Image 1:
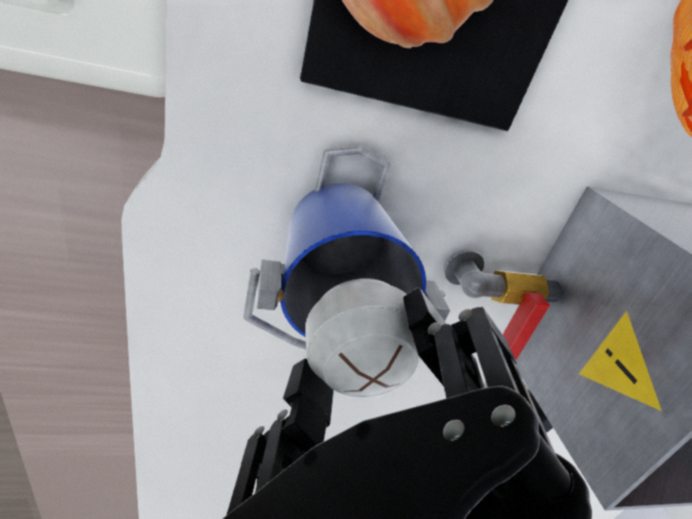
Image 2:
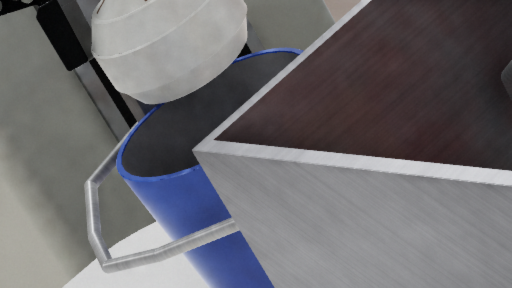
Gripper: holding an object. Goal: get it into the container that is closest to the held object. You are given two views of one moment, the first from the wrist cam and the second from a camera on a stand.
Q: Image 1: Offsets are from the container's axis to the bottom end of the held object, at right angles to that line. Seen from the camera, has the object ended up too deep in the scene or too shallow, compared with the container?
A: Too shallow
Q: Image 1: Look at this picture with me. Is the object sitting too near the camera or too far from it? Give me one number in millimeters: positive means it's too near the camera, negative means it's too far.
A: +3 mm
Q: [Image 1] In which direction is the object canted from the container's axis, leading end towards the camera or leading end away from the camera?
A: towards
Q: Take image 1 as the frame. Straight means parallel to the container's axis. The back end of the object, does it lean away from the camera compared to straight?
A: Yes
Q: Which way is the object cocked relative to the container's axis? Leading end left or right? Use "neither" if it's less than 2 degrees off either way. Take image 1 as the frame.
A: neither
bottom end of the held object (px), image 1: (359, 312)
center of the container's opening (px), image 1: (354, 295)
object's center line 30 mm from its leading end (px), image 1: (371, 370)
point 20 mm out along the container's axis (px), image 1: (362, 326)
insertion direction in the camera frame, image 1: [-0.14, -0.56, 0.82]
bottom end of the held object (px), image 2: (194, 67)
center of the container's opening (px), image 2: (213, 112)
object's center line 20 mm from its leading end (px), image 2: (158, 12)
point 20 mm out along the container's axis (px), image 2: (180, 56)
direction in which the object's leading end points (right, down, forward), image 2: [0.50, 0.77, 0.39]
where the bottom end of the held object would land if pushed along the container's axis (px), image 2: (217, 106)
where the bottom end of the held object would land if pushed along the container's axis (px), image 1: (353, 290)
